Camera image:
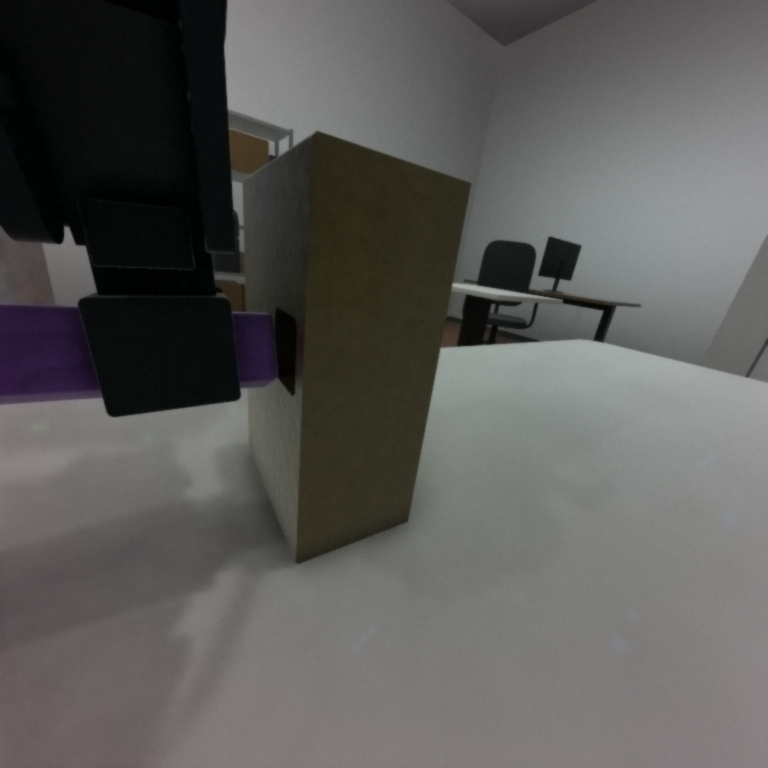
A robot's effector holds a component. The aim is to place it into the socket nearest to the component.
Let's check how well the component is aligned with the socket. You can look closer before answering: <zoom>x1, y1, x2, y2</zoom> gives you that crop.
<zoom>0, 90, 420, 510</zoom>
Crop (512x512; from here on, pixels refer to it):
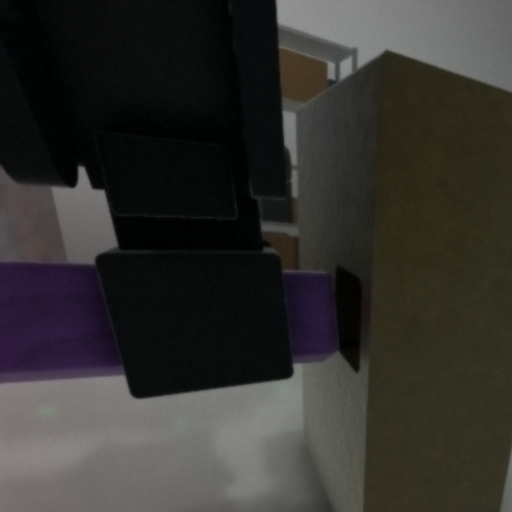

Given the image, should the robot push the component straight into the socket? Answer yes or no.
No. Swing the component's back end 4° toward the viewer, pivoting on its leading end. Twist it 28° clockwise, as seen from its back end. Then push it straight in.

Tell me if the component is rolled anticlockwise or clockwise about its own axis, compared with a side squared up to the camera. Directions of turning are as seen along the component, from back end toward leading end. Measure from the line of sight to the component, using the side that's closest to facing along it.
Anticlockwise
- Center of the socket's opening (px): (346, 317)
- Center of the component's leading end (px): (330, 319)
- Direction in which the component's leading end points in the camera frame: [0.87, -0.07, 0.48]
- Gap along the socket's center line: 2.7 mm
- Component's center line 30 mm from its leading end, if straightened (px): (86, 327)
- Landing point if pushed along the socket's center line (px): (346, 318)
